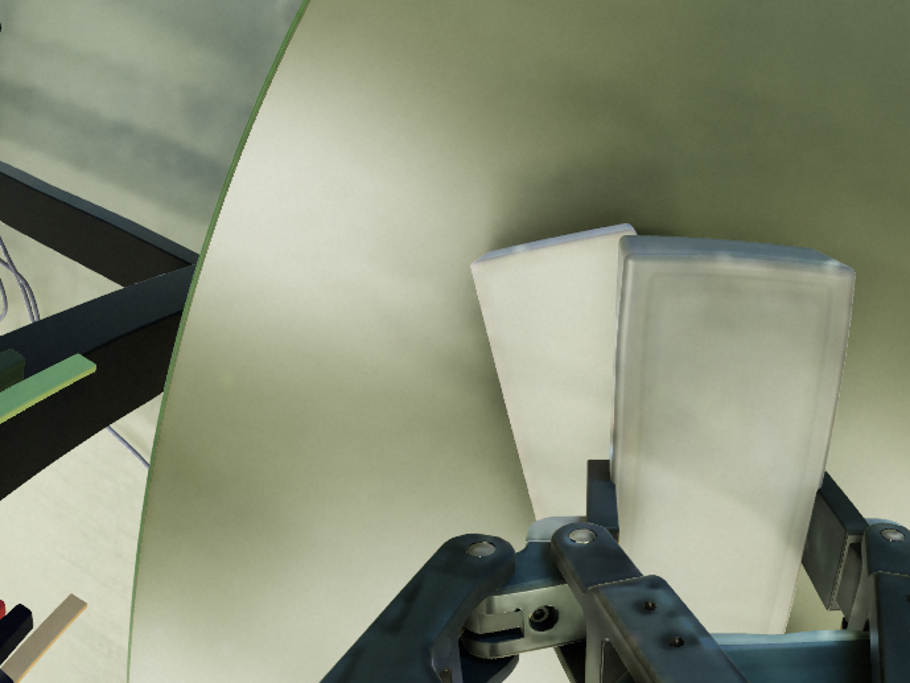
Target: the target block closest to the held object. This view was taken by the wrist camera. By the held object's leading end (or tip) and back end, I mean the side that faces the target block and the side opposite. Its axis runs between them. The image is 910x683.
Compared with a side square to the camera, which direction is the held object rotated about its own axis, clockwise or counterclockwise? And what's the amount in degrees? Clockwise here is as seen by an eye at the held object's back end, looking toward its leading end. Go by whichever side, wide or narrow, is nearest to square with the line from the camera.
Clockwise, 21 degrees
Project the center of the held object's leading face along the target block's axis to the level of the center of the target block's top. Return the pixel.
[686, 434]
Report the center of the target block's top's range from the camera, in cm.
20.3 cm
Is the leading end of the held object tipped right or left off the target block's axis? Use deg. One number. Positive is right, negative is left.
0
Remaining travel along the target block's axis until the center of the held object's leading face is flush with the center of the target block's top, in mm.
24.4 mm
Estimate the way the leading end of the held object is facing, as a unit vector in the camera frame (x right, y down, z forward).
[0.04, -0.44, 0.90]
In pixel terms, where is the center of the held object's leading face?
[697, 467]
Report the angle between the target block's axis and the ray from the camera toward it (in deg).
23 degrees
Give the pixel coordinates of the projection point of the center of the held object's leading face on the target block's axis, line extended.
[593, 477]
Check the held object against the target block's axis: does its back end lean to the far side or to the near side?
Far side
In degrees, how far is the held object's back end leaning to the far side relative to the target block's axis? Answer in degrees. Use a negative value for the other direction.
2
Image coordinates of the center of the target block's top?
[593, 443]
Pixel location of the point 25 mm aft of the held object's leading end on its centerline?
[711, 514]
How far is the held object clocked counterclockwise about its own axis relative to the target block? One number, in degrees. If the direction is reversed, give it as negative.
-13
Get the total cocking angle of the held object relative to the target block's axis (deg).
2 degrees
